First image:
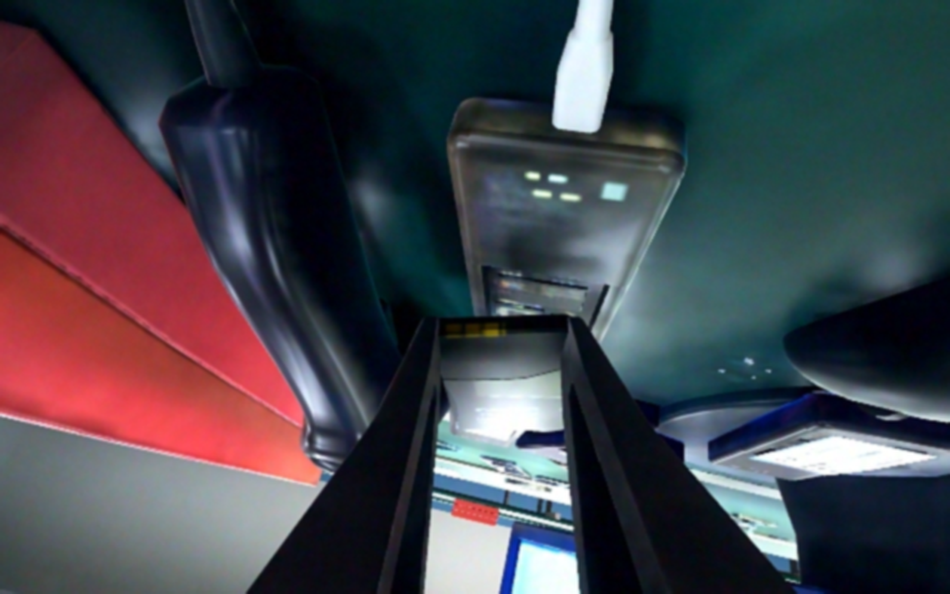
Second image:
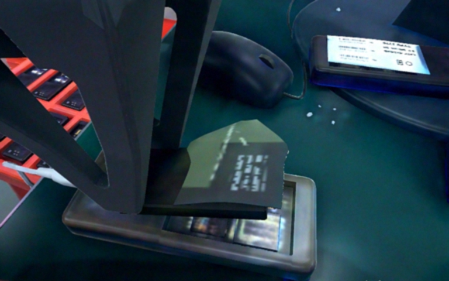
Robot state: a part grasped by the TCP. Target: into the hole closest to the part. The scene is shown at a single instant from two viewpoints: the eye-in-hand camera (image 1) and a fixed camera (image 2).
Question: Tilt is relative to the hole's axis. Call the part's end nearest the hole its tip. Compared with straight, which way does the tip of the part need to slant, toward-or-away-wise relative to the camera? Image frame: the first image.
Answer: Toward the camera

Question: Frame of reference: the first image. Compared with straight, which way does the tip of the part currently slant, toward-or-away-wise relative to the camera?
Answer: Away from the camera

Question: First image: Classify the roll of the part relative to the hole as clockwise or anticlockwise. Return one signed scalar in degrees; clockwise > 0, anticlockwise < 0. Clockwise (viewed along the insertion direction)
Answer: -2

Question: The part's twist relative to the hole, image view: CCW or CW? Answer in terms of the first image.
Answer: CCW

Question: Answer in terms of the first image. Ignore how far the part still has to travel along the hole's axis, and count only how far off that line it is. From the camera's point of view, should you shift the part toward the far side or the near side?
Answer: The far side

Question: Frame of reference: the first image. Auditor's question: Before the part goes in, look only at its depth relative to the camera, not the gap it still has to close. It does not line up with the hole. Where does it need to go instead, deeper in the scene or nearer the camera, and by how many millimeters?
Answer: Deeper in the scene, 11.9 mm

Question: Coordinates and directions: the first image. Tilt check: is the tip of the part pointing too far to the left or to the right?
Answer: left

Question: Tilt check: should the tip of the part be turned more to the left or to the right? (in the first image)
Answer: right

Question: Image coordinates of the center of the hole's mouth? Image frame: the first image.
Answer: (538, 316)

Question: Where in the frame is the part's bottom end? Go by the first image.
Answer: (503, 368)

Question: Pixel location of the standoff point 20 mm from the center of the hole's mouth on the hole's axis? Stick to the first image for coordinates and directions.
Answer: (528, 372)

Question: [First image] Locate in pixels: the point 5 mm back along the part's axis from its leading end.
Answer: (503, 383)

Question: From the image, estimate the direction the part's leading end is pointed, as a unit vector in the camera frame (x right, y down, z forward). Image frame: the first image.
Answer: [0.02, -0.78, 0.63]

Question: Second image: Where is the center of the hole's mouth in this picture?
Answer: (233, 204)

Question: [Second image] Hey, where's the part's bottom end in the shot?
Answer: (200, 183)

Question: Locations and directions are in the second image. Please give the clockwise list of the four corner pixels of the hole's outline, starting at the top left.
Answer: (185, 163), (296, 181), (293, 256), (161, 230)

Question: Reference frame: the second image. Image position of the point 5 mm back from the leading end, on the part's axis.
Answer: (198, 173)

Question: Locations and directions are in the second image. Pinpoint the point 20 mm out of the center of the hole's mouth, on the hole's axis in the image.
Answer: (234, 179)

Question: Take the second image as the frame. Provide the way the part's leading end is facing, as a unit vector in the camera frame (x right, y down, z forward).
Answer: [0.14, 0.82, 0.56]

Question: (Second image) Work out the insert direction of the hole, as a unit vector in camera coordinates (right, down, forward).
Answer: [-0.01, 0.67, 0.75]

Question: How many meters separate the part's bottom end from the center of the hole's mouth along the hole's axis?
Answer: 0.0240 m

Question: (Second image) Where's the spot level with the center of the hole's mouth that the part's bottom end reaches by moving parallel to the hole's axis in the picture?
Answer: (203, 213)

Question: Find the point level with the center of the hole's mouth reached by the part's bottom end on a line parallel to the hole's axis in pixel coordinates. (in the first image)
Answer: (517, 296)
